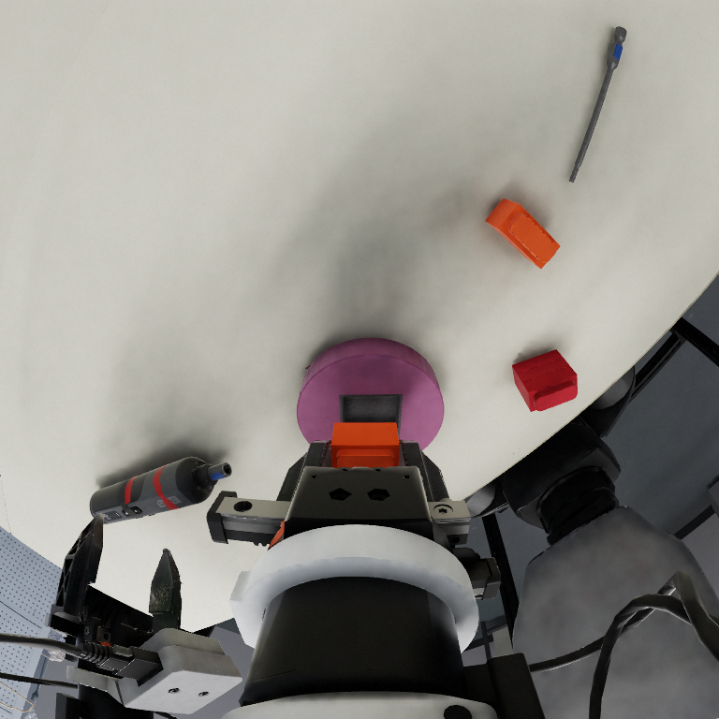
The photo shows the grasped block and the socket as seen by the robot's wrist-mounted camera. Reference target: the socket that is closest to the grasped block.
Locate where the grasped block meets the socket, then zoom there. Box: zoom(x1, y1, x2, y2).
zoom(330, 360, 470, 500)
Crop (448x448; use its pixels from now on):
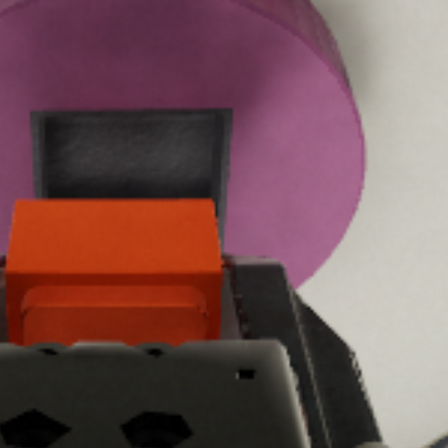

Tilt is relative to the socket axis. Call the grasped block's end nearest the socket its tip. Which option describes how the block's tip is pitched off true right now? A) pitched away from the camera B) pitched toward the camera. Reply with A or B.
A

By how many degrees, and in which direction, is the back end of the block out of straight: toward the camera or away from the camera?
10°, toward the camera

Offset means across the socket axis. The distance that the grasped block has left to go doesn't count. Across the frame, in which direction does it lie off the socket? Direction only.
left

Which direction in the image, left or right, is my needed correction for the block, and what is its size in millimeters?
Right, 3.3 mm
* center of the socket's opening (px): (131, 187)
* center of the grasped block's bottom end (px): (114, 281)
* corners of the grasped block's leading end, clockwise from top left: (14, 199), (213, 198), (205, 355), (22, 355)
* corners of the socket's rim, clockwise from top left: (38, 116), (225, 114), (215, 251), (45, 253)
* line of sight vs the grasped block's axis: 35 degrees
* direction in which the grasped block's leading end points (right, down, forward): [0.01, -0.36, 0.93]
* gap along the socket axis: 24.1 mm
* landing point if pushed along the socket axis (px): (112, 186)
